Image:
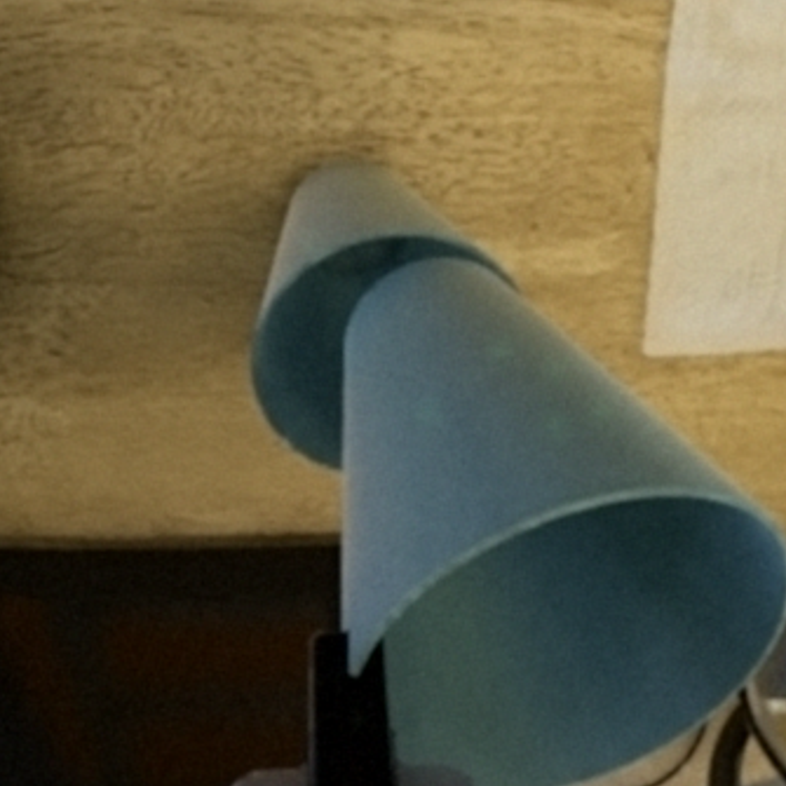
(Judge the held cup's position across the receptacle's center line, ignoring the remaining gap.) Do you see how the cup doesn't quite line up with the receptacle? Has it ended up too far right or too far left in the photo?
It's ended up too far right.

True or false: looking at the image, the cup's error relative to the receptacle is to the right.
True

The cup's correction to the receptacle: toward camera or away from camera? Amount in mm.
Away from camera, 7 mm.

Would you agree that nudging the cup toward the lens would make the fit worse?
Yes
